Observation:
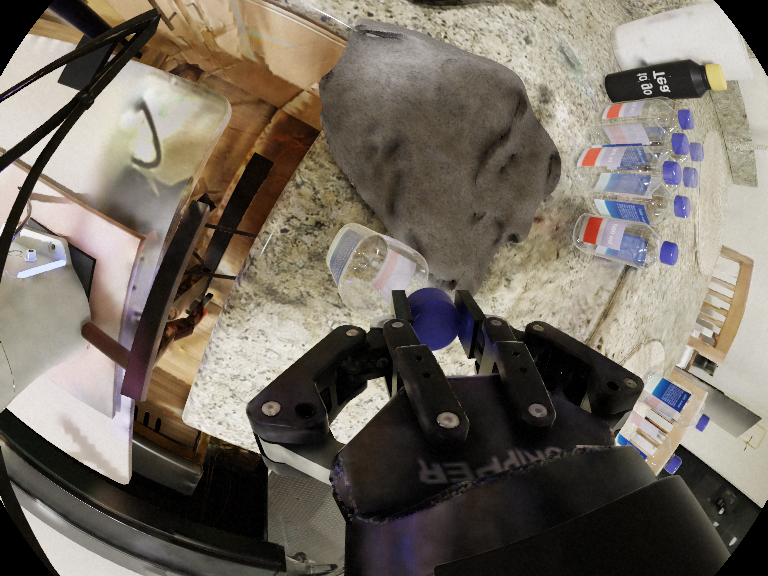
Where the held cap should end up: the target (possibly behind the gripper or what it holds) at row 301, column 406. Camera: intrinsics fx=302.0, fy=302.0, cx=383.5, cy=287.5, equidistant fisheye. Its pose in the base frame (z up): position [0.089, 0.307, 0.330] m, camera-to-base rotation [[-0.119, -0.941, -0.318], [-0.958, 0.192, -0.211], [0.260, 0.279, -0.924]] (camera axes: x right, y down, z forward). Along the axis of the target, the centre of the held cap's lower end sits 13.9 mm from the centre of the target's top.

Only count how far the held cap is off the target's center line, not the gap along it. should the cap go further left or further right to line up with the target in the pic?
further left

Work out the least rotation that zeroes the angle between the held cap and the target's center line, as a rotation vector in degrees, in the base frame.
[13, 4, 0]

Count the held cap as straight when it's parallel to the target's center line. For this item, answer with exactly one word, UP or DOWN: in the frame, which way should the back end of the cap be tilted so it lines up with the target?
UP

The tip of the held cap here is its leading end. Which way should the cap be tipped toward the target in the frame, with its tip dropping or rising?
dropping

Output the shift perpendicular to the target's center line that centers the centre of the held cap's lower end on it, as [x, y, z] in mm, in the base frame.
[3.7, 7.4, 0.0]

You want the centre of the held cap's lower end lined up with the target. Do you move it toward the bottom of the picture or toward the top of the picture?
Up

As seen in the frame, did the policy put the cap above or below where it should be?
Below

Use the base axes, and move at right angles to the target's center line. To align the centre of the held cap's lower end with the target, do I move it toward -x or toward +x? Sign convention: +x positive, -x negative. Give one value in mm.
3.7

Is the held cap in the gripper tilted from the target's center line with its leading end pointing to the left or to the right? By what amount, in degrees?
12.4° right
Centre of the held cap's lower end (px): x=427, y=312
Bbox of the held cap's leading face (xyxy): [400, 287, 453, 335]
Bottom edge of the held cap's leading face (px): x=425, y=335
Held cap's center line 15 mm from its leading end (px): x=432, y=325
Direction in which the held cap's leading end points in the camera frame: [-0.05, -0.38, 0.92]
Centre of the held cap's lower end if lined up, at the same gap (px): x=415, y=309
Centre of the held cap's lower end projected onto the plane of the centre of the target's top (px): x=418, y=304
